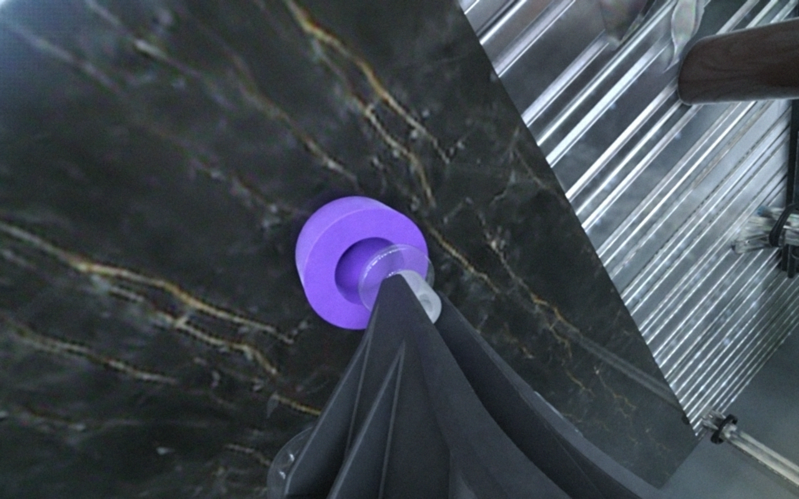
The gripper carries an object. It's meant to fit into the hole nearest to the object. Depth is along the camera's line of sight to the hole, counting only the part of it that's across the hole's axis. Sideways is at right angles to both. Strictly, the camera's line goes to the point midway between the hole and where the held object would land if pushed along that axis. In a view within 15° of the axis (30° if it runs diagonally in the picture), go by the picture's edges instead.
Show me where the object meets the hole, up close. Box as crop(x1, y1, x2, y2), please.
crop(290, 190, 440, 340)
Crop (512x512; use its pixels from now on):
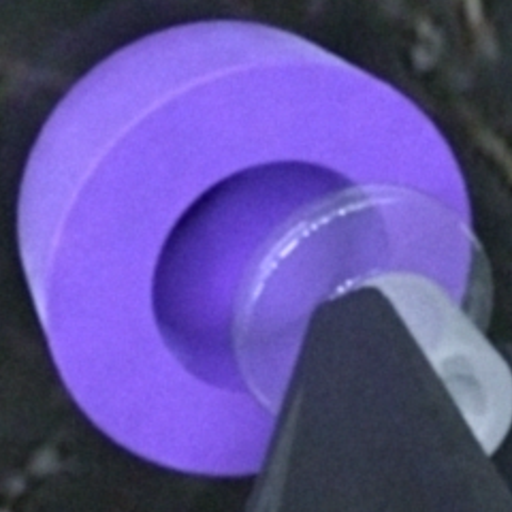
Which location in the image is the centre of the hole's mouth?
(276, 280)
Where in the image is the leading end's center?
(357, 305)
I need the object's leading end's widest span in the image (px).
268
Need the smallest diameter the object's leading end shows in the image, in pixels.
222
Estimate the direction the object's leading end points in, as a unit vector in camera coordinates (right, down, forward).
[-0.36, -0.35, 0.86]
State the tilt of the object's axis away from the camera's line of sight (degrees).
34
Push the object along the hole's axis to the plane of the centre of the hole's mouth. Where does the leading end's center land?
(314, 261)
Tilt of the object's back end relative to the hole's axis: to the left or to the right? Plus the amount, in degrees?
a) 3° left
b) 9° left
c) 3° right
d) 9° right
a
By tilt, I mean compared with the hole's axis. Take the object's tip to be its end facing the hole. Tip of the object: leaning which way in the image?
Right
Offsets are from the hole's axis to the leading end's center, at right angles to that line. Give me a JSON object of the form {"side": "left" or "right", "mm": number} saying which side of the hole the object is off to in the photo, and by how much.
{"side": "right", "mm": 6}
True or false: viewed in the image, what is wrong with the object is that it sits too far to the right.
True
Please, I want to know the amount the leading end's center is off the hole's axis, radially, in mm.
7
